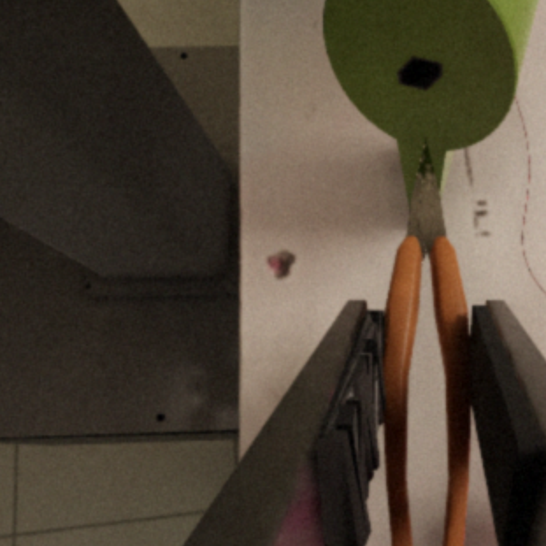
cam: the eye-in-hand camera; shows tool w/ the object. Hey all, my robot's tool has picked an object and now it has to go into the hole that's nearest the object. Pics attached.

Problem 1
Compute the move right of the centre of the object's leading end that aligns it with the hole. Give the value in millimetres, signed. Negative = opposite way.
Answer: -5.4
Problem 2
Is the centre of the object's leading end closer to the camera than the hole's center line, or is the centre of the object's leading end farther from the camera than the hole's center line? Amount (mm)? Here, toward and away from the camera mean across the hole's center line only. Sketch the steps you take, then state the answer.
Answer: Leading end at [425, 140], hole at [419, 74]
Gap along the axis ≈ 10.8 mm
Pushed straight in, it lands at [436, 101]
Its miss has a component of 18.3 px farther from the camera
Scale that way ≈ 3.7 px/mm
Offset = 18.3 / 3.7 = 4.9 mm
So: farther, 4.9 mm
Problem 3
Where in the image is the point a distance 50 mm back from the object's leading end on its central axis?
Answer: [427, 342]
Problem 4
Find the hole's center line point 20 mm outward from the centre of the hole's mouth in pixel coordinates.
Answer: [397, 150]
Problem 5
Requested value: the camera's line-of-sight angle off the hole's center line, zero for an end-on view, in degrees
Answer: 44 deg
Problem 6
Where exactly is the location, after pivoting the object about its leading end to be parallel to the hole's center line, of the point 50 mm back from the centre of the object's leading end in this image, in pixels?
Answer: [370, 335]
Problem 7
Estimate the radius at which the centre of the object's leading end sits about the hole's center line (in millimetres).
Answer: 7.3 mm
